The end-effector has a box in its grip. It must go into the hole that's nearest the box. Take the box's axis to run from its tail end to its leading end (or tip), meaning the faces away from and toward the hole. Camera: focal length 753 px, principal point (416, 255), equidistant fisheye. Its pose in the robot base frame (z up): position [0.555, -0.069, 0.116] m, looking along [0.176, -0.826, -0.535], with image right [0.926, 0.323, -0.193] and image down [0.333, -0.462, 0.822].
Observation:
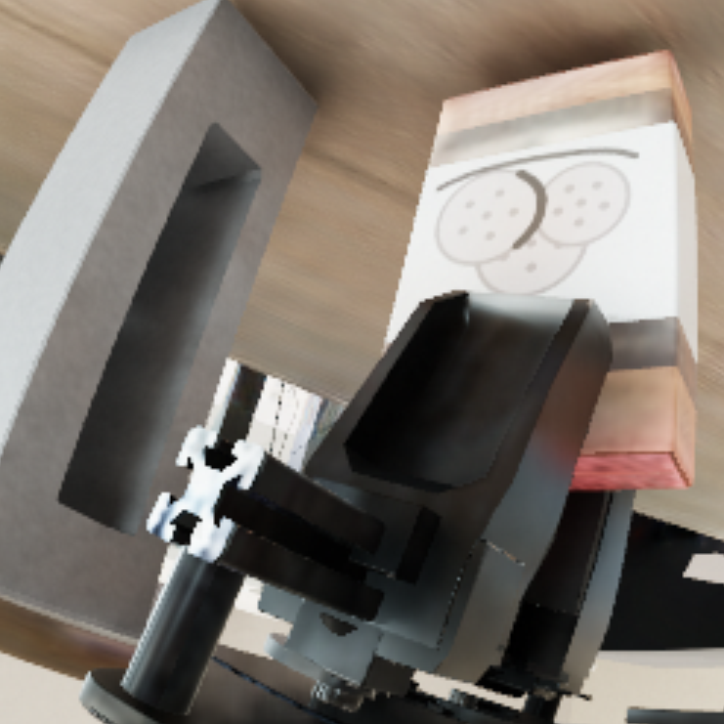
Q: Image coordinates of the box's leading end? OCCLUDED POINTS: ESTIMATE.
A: (427, 272)
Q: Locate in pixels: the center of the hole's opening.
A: (171, 312)
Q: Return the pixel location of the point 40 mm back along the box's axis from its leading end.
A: (647, 243)
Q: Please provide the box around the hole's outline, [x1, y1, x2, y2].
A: [55, 118, 264, 538]
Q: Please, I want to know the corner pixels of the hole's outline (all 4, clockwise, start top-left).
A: (213, 118), (264, 171), (135, 538), (55, 502)
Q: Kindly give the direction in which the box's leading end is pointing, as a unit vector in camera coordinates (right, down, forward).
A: [-0.86, 0.12, 0.49]
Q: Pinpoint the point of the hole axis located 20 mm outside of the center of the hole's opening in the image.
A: (253, 302)
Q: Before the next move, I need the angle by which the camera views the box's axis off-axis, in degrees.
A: 61 deg
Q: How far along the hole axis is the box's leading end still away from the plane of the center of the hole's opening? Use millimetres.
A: 34.4 mm
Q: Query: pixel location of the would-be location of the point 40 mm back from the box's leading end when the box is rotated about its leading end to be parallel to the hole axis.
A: (647, 242)
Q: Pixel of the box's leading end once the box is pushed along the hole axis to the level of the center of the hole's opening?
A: (281, 291)
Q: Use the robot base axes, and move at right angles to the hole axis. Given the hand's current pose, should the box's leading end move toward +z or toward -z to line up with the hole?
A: +z
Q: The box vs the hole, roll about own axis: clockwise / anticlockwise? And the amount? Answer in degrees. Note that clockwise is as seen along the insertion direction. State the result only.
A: Clockwise, 1 deg
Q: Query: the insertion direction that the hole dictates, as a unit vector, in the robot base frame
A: [-0.66, -0.75, 0.00]
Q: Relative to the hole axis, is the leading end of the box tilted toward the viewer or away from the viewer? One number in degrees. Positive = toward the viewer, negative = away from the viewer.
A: 1
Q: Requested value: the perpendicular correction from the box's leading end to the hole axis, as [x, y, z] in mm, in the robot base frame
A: [-17.8, 15.7, 19.1]
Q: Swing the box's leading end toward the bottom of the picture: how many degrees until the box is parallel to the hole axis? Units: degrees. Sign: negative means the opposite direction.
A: 0
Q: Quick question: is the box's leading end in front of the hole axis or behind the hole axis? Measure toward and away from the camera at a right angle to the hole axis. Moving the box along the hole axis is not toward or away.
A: Behind
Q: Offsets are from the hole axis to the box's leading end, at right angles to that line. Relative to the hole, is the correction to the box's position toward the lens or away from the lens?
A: Toward the lens
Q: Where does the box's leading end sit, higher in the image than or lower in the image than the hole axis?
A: Higher
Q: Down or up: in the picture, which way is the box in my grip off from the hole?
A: up
